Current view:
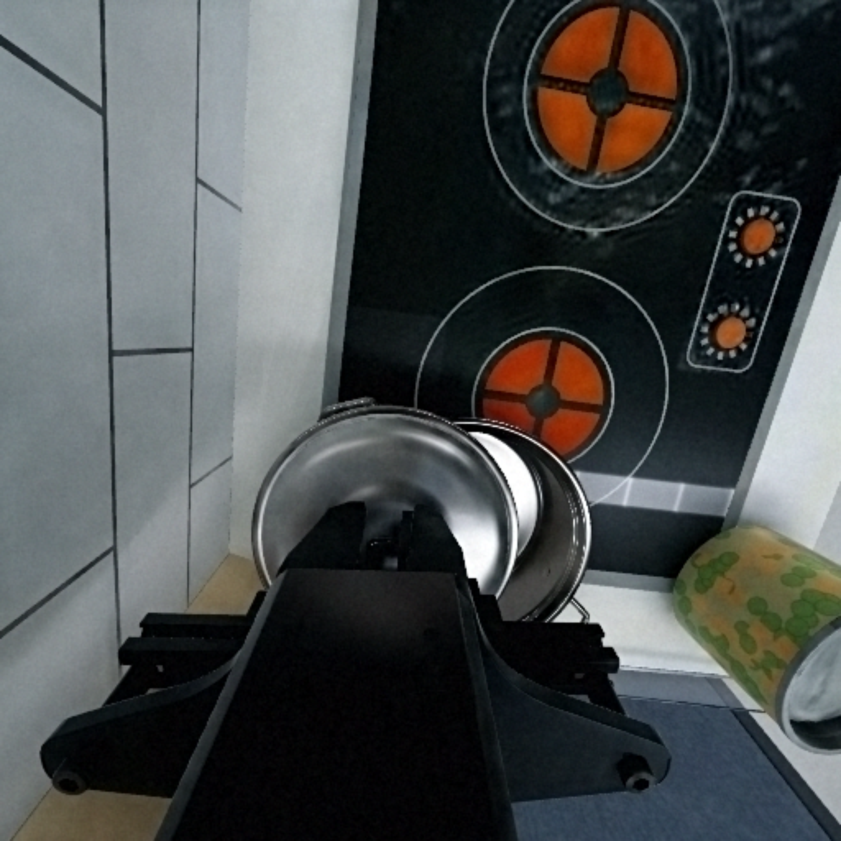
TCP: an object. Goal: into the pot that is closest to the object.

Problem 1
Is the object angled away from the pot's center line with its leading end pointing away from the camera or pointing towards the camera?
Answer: away

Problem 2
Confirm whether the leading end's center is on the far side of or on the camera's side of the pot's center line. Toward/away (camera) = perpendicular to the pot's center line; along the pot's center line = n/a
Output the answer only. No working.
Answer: camera's side

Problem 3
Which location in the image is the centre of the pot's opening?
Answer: [460, 548]

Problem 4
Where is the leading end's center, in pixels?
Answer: [386, 537]

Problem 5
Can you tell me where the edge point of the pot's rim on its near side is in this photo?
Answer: [451, 427]

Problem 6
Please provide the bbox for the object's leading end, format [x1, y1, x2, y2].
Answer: [252, 405, 518, 658]

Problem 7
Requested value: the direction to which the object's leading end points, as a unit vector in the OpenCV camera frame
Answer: [-0.03, -0.13, 0.99]

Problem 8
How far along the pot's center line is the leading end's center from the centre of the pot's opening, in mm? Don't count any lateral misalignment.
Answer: 8.7 mm

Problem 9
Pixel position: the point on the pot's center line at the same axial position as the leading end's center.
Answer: [463, 561]

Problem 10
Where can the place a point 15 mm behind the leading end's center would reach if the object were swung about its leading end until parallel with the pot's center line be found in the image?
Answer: [384, 561]

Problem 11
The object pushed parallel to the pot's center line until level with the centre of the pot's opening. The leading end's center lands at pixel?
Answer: [387, 524]
